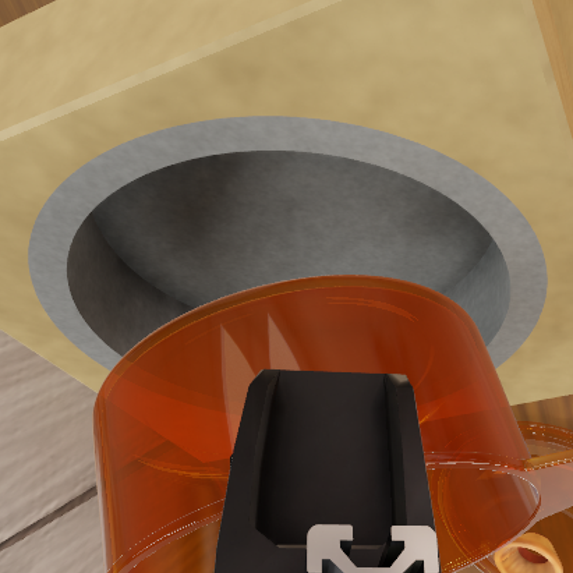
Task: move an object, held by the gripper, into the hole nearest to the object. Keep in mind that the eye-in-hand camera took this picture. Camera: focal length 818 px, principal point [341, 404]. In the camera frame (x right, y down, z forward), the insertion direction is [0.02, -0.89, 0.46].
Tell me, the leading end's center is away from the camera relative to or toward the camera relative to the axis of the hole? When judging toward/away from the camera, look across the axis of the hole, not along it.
away
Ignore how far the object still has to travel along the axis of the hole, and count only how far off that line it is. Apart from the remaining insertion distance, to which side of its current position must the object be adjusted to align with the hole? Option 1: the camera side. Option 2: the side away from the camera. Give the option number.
1
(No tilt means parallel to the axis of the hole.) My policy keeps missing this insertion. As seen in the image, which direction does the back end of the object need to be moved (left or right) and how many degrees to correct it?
Left, 15 degrees
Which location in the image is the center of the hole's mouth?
[291, 309]
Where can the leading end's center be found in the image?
[290, 387]
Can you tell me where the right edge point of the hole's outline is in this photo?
[503, 322]
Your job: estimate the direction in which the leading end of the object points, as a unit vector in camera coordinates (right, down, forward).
[-0.24, -0.87, 0.44]
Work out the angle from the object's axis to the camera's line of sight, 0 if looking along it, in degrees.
62°
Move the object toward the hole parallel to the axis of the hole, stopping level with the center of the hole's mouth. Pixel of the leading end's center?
[293, 341]
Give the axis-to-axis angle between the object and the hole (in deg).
15°
